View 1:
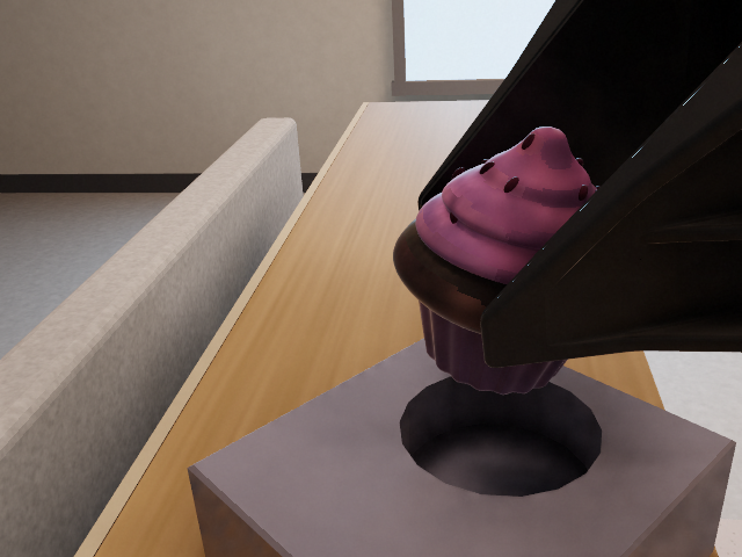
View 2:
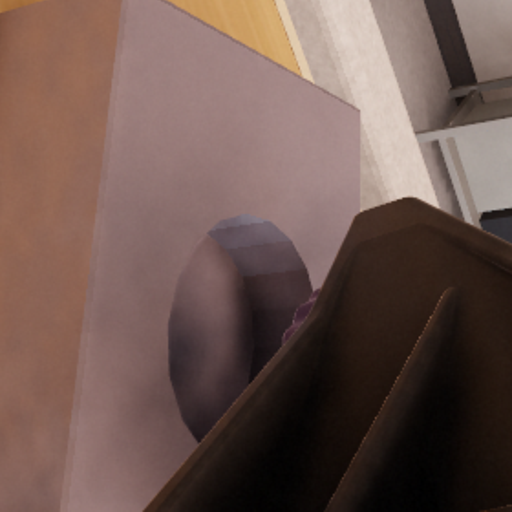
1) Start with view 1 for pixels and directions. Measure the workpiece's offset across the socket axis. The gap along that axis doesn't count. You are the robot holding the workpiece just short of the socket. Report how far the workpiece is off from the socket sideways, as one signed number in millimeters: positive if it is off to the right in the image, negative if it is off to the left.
-2.6 mm
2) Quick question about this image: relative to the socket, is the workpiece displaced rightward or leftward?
It's displaced leftward.
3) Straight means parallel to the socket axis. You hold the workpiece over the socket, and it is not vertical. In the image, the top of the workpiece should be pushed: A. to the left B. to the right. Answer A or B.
A
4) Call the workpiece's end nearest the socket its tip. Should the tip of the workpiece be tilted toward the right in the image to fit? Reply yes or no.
yes
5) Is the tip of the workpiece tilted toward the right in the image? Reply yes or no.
no
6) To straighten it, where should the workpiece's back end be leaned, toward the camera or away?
It should be leaned away from the camera.
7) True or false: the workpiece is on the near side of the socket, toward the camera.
False
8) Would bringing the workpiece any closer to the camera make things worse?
No
